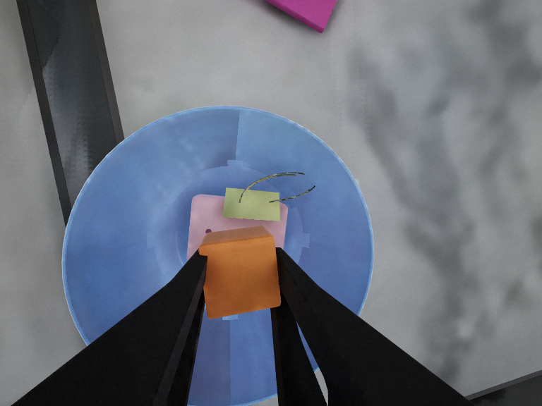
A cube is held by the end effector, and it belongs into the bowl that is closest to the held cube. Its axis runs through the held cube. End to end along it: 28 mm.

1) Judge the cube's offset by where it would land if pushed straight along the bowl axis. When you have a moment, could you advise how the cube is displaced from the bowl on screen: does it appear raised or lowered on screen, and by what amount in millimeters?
Raised, 2 mm

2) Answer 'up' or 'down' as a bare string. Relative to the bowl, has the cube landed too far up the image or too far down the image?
up

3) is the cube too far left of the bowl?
no

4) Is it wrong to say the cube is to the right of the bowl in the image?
No
